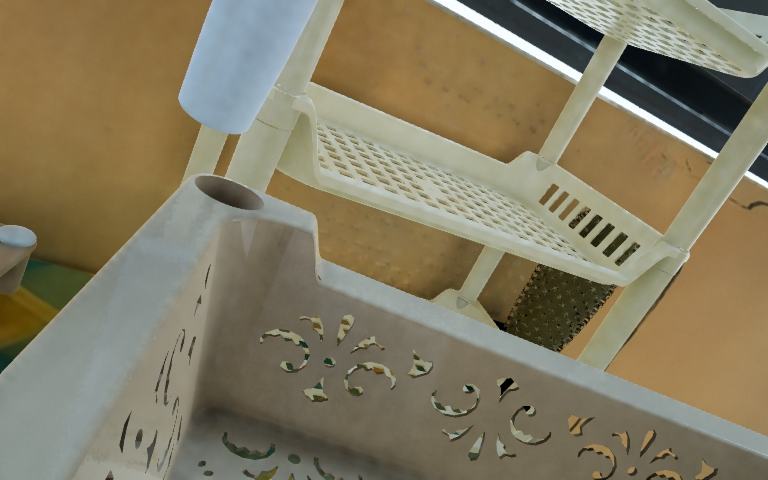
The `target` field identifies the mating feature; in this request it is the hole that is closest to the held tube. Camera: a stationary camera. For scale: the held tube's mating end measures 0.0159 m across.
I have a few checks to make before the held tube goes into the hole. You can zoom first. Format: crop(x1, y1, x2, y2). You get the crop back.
crop(40, 0, 350, 310)
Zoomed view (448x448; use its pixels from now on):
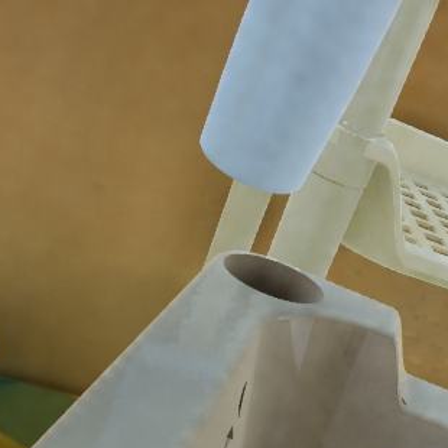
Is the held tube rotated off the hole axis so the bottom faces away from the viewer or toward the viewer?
Away
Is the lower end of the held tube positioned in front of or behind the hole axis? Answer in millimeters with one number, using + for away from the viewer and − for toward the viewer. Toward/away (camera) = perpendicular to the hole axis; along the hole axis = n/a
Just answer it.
-5
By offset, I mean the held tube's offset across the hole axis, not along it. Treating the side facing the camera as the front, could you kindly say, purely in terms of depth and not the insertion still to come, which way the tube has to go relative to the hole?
Toward the back
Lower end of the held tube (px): (251, 163)
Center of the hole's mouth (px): (274, 278)
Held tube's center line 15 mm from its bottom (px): (293, 71)
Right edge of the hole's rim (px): (324, 297)
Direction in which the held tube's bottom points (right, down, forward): [-0.51, 0.74, 0.44]
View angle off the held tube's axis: 66 degrees
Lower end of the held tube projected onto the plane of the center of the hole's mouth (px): (213, 266)
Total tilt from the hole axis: 11 degrees
